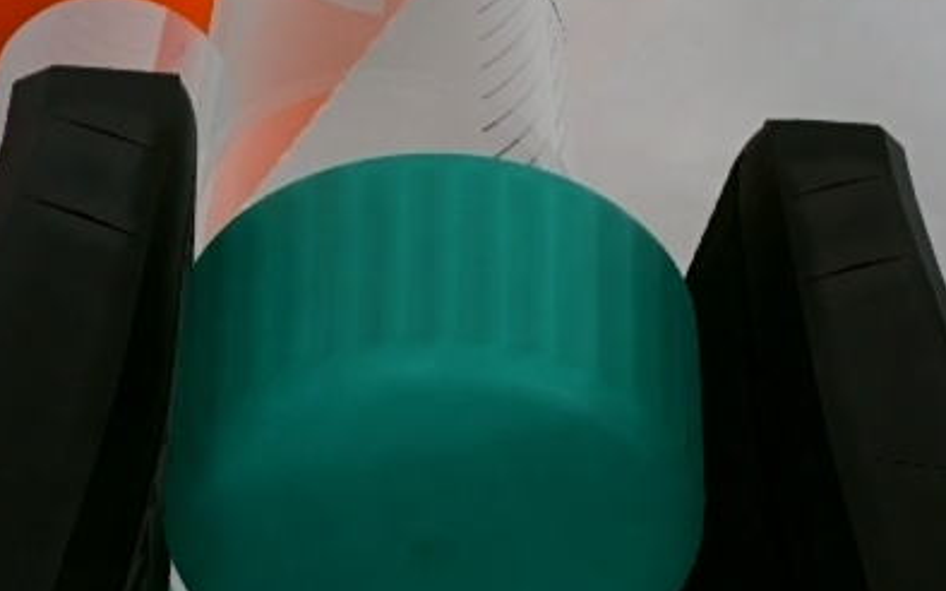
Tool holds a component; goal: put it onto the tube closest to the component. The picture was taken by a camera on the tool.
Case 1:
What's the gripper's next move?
Tilt the component's rear end 8 degrees to the near side, pivoting on its leading end. Move the component 2 mm left and 3 mm to the near side. Then slide it straight on.
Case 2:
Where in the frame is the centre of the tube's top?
[381, 246]
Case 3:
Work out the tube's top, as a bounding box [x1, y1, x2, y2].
[174, 69, 583, 406]
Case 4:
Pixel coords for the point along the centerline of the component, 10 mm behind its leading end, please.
[434, 538]
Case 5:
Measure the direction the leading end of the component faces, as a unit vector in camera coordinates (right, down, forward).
[-0.02, -0.68, 0.73]
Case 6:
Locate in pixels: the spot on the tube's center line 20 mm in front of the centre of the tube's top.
[370, 587]
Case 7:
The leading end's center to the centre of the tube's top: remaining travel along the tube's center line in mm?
3 mm
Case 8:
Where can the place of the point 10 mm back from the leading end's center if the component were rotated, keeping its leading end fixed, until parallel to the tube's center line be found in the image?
[437, 511]
